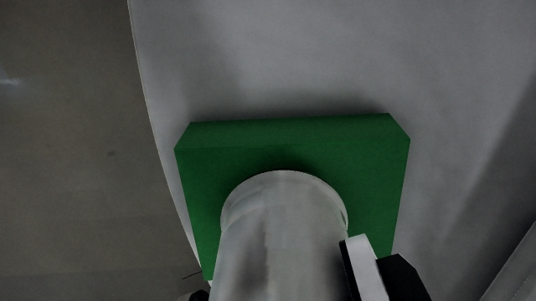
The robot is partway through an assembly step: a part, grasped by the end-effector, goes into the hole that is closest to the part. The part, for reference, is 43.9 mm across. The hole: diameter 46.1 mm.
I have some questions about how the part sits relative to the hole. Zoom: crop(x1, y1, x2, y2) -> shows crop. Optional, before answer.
crop(160, 61, 400, 301)
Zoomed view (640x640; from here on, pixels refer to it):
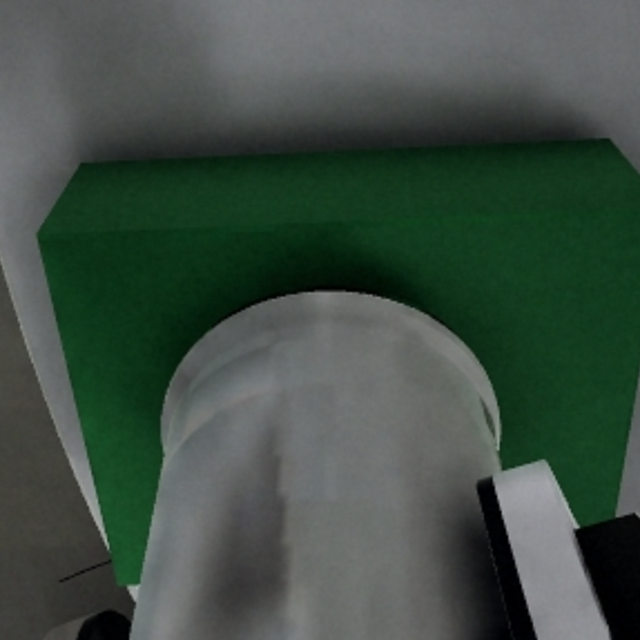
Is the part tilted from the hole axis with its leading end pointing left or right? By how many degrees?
0°
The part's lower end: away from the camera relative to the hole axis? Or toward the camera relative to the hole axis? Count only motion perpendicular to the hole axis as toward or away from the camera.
Toward
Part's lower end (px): (329,426)
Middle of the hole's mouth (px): (329,420)
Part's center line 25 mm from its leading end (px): (332,586)
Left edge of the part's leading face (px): (165,428)
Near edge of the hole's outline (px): (326,285)
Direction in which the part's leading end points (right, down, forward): [0.03, -0.48, 0.87]
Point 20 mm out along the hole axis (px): (331,528)
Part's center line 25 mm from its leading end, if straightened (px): (332,584)
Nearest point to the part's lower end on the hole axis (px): (329,461)
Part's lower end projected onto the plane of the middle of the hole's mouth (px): (328,387)
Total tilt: 1°
